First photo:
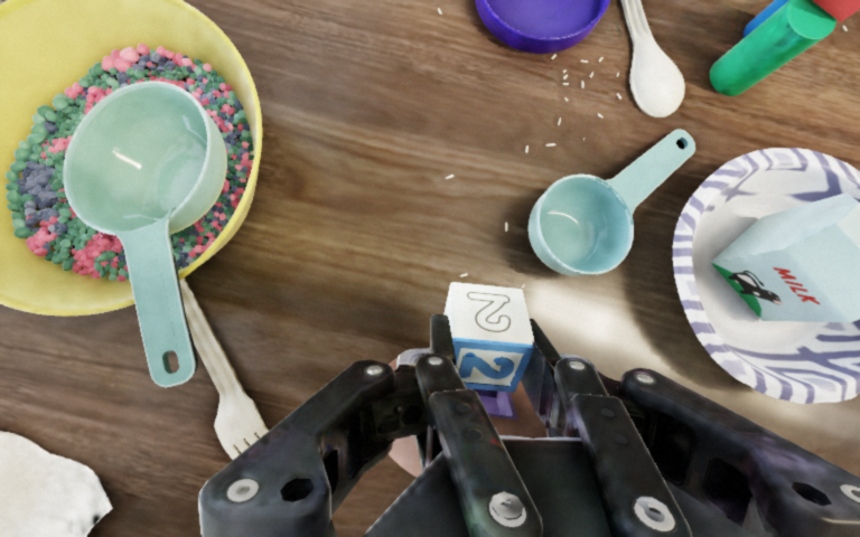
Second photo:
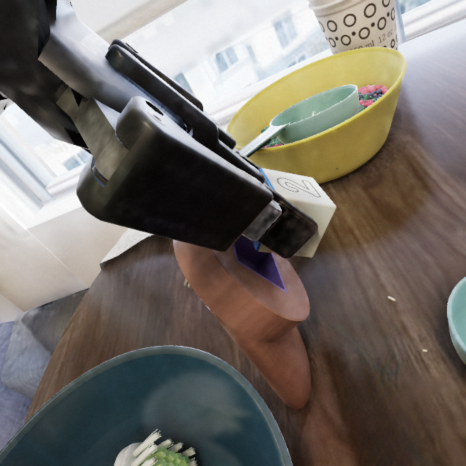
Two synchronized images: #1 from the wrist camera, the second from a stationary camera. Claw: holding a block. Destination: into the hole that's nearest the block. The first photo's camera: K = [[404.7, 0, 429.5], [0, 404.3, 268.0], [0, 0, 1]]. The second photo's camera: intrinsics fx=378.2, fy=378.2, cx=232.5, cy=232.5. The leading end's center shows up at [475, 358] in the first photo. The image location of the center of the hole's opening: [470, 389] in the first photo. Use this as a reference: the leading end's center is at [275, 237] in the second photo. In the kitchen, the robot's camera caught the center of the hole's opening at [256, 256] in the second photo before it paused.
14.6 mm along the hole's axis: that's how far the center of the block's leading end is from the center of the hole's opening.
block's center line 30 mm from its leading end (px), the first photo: [490, 311]
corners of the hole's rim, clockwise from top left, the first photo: [435, 365], [500, 375], [513, 416], [434, 405]
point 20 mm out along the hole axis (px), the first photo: [478, 347]
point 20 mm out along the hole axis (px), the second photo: [283, 230]
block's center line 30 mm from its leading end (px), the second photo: [297, 186]
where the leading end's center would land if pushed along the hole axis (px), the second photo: [256, 255]
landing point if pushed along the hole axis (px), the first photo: [469, 388]
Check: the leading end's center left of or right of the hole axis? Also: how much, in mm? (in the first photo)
left, 0.4 mm
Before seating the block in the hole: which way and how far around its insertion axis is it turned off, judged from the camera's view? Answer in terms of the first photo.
counterclockwise 4°
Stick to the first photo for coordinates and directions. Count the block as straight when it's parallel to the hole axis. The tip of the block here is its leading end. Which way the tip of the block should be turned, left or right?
It should be turned to the right.
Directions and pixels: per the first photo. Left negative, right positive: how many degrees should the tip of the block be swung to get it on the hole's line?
4°
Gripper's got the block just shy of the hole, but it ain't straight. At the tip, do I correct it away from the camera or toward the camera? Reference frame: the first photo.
Toward
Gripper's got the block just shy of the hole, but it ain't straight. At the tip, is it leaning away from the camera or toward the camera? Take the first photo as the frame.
Away
